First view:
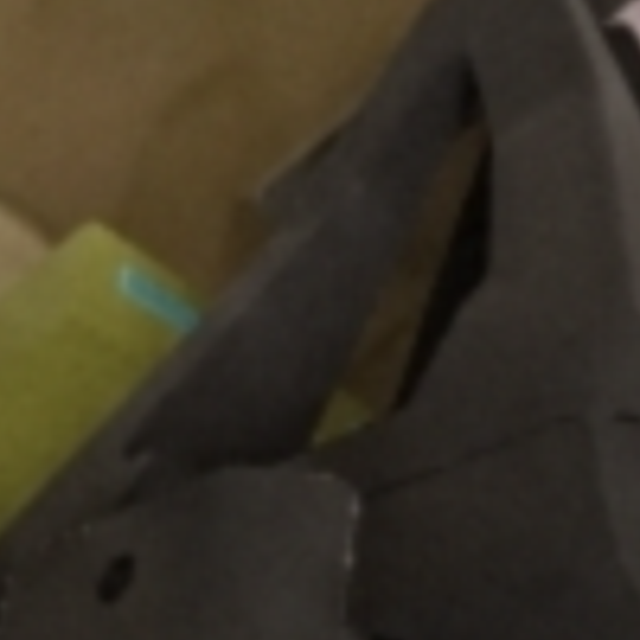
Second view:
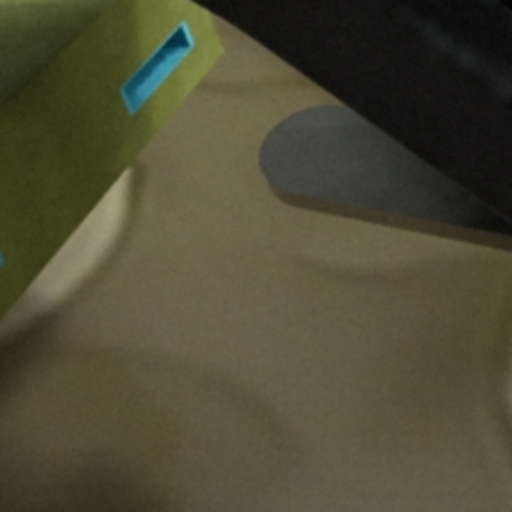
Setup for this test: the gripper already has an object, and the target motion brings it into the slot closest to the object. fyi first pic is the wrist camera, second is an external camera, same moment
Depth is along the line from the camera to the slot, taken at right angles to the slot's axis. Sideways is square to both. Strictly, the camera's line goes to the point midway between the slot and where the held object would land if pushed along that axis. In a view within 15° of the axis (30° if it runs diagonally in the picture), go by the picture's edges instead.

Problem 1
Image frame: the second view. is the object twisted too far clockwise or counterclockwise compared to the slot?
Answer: counterclockwise
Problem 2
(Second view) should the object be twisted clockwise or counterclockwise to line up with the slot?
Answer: clockwise
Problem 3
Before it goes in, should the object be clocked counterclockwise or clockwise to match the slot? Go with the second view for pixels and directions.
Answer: clockwise
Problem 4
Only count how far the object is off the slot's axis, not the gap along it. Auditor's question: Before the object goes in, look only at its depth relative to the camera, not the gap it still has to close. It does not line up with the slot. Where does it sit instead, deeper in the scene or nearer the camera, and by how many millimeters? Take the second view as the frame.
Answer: Deeper in the scene, 0.9 mm
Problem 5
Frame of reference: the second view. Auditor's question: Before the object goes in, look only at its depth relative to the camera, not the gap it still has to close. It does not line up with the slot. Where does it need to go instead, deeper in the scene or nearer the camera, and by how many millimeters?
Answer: Nearer the camera, 0.9 mm
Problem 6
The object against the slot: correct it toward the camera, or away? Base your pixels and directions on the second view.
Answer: toward the camera
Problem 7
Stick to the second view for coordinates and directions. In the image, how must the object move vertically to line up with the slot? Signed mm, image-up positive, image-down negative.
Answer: +7.6 mm
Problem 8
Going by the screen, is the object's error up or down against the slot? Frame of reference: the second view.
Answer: The error is down on the screen.
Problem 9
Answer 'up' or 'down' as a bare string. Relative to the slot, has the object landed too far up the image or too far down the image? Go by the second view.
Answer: down
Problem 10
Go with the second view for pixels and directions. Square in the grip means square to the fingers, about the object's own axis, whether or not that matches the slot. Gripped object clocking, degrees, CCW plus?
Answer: +5°
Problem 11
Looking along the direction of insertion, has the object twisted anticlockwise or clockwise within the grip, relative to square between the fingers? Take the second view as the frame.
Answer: anticlockwise
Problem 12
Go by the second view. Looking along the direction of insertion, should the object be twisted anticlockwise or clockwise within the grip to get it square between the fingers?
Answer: clockwise
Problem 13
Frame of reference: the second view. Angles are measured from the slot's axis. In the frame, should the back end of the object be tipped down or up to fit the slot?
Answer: up
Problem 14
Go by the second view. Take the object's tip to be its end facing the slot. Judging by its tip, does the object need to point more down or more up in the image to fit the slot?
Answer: down
